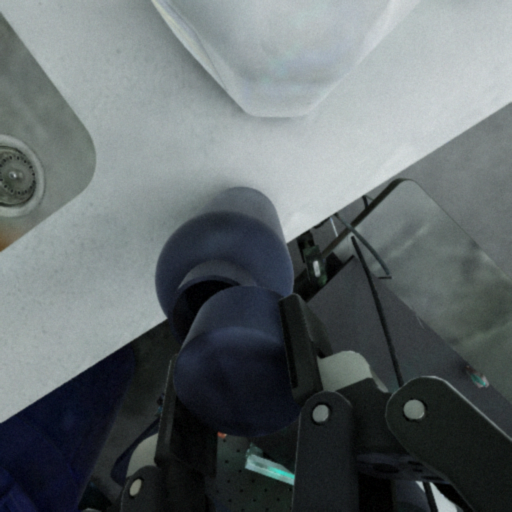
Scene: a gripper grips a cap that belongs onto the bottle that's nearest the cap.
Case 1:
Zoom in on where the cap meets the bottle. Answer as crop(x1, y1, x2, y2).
crop(140, 220, 430, 510)
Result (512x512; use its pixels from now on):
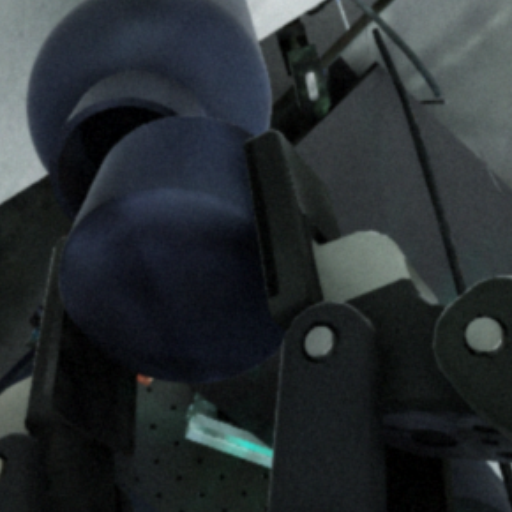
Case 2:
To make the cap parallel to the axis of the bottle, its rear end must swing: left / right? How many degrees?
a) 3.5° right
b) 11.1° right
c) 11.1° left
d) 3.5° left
a
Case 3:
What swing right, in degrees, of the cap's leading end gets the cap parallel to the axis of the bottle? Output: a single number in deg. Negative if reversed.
-3.5
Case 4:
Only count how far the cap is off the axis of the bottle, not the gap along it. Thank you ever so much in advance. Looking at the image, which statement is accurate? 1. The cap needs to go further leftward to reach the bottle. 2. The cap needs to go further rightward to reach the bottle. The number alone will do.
1
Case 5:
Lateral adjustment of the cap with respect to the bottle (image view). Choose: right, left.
Left
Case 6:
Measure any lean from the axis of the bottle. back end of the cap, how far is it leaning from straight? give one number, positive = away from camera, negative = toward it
+8.0°
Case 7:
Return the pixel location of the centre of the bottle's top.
(129, 174)
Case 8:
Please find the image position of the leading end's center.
(195, 202)
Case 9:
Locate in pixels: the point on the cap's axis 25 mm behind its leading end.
(179, 286)
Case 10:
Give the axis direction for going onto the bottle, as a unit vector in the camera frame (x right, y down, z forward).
[0.01, -0.26, 0.96]
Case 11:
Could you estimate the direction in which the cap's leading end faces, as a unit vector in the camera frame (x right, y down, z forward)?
[0.10, -0.38, 0.92]
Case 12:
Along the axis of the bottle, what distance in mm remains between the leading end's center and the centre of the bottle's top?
10 mm
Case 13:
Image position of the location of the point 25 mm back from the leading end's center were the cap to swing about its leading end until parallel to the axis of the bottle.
(190, 271)
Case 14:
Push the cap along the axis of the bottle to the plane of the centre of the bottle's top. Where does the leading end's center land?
(196, 182)
